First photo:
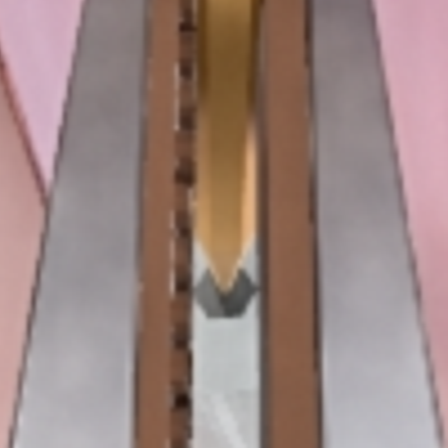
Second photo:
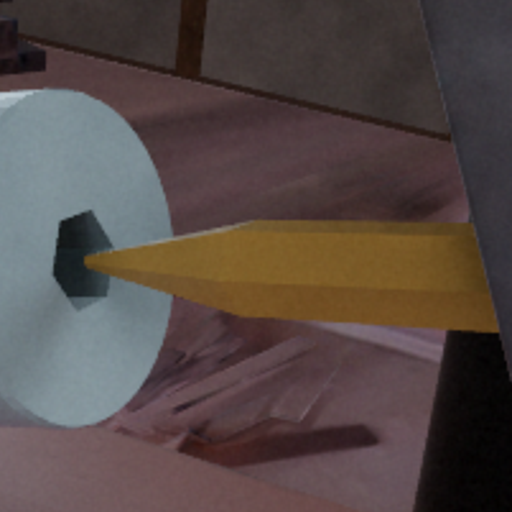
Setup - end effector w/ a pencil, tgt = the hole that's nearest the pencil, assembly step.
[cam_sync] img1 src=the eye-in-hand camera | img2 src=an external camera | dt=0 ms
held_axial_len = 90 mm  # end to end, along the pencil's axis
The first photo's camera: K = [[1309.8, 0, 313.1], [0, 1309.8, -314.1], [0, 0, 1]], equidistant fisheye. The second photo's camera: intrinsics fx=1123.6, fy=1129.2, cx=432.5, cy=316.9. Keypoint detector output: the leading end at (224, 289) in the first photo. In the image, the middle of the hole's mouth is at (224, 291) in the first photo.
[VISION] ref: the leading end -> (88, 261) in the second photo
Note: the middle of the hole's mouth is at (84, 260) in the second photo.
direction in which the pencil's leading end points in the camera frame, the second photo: [-0.88, -0.05, 0.47]
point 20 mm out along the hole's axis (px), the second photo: (345, 256)
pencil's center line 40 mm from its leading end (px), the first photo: (227, 79)
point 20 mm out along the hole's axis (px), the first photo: (192, 202)
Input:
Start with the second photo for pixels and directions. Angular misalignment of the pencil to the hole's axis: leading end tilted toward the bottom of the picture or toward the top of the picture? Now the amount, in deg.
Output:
up, 2°
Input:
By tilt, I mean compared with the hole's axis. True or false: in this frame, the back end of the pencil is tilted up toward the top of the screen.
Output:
False
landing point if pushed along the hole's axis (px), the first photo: (224, 291)
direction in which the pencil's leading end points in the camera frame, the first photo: [-0.06, 0.80, 0.60]
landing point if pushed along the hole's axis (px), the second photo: (83, 261)
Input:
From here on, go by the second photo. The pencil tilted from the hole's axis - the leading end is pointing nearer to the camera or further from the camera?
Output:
further
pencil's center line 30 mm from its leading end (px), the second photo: (472, 276)
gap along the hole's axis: 0.4 mm
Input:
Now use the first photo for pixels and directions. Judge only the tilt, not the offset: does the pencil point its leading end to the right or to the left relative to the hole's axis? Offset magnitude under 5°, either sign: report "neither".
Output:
left
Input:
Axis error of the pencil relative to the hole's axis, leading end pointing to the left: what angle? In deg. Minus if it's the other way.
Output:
+9
